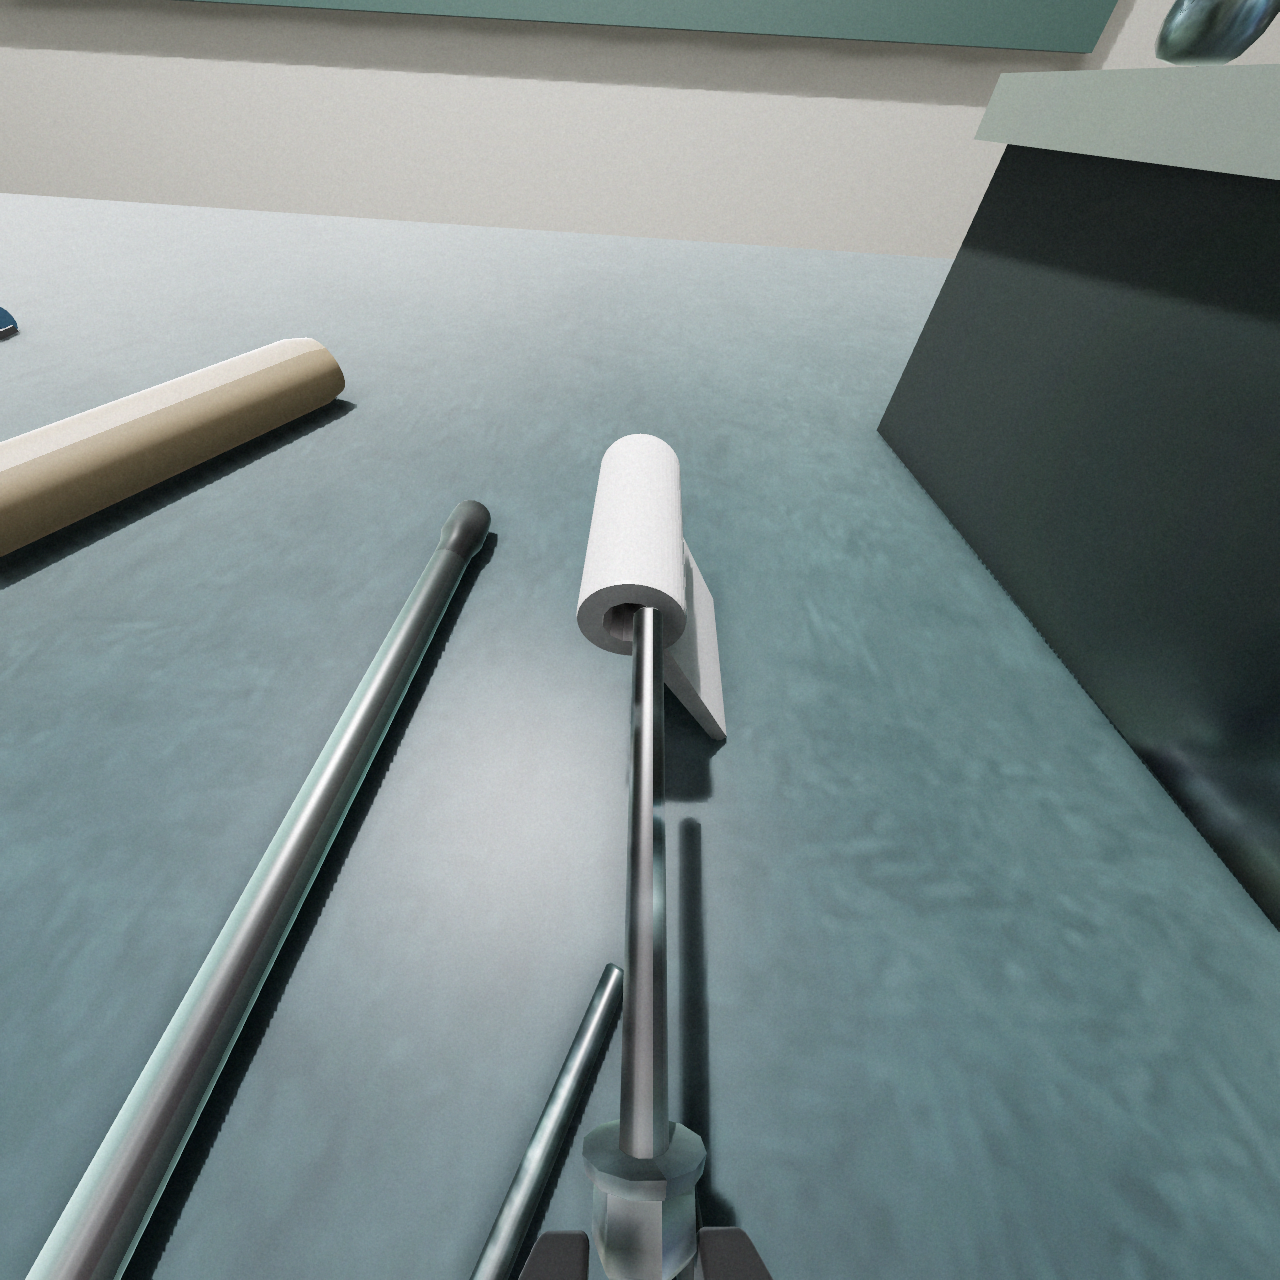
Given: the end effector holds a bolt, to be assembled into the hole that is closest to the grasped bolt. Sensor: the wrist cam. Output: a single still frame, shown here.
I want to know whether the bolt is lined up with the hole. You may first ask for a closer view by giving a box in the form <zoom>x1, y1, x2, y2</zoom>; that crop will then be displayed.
<zoom>490, 490, 830, 830</zoom>
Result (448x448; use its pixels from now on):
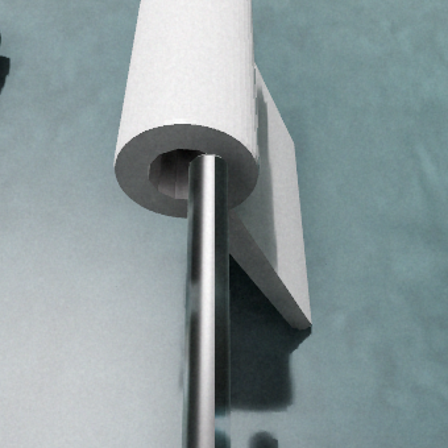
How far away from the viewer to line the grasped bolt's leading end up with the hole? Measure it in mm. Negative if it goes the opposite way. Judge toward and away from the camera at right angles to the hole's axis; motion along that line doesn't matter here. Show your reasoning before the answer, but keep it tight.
Leading end at (208, 162), hole at (186, 175)
Gap along the axis ≈ 4.2 mm
Pushed straight in, it lands at (209, 135)
Its miss has a component of 41.0 px toward the viewer
Scale that way ≈ 5.68 px/mm
Offset = 41.0 / 5.68 = 7.2 mm
Answer: 7.2
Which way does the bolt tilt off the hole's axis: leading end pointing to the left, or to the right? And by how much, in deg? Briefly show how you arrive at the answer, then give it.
Leading end at (208, 162)
20 mm back along its center line: (206, 341)
If it were straight, that would be at (203, 327)
The difference has a component of 4.9 px to the right
At about 10.9 px/mm, that's 4.9 / 10.9 = 0.4 mm
Its rear end leans asin(0.4 / 20) = 1° that way, so its leading end points to the left
Answer: 1 degree left
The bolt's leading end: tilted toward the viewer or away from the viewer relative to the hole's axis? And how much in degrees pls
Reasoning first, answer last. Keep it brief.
If it were straight, the bolt would be seen about 48° from end-on
It's seen about 58° from end-on
Its rear end leans 58 - 48 = 10° away from the viewer, so its leading end points toward the viewer
Answer: 10 degrees toward
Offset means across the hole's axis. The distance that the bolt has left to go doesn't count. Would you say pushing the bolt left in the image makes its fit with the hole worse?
No
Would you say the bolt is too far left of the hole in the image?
No
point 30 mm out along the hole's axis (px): (171, 419)
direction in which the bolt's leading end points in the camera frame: [0.02, -0.87, 0.48]
